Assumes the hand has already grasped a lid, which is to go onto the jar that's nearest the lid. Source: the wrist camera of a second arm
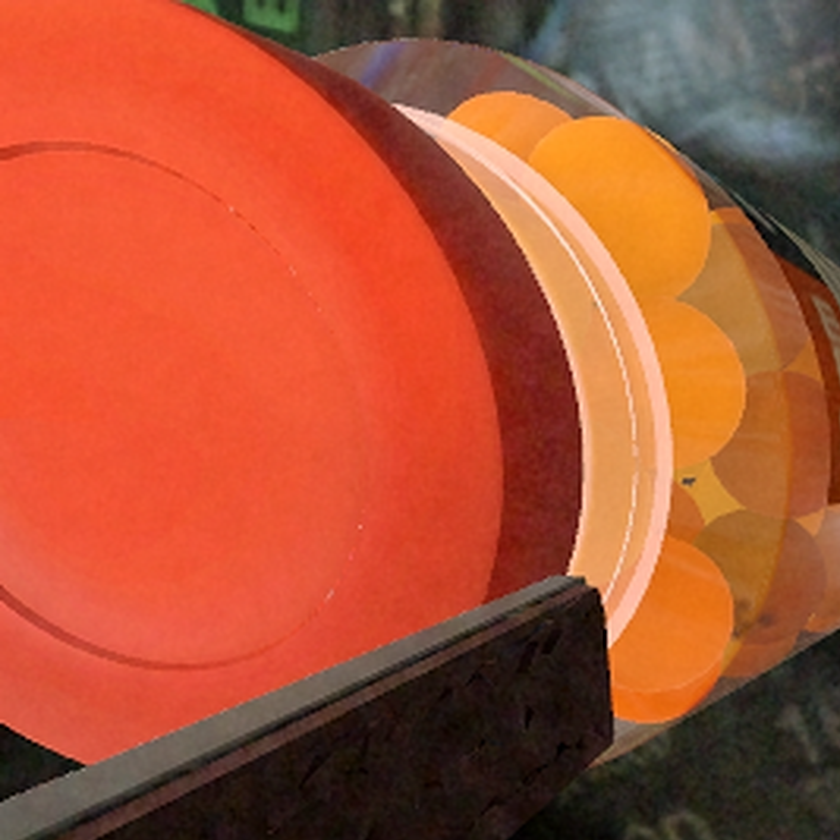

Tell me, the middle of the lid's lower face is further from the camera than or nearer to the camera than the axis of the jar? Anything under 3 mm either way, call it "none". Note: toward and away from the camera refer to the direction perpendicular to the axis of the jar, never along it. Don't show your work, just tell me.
none
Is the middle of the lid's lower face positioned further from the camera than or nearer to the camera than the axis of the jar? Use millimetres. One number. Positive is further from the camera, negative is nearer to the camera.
2
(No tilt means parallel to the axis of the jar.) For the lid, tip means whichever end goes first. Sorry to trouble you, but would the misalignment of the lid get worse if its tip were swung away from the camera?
Yes
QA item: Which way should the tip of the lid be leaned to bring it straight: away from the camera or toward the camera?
The tip should be leaned 4° toward the camera.
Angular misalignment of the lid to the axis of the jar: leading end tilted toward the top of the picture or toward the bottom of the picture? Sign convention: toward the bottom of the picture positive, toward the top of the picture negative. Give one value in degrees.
-2
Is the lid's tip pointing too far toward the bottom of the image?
No
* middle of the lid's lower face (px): [244, 424]
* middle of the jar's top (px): [294, 434]
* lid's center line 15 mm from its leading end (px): [158, 424]
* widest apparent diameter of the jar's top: 686 px
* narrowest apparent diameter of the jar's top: 555 px
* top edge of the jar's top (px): [252, 76]
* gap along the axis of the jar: 8 mm
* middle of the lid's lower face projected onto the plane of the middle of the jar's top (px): [284, 426]
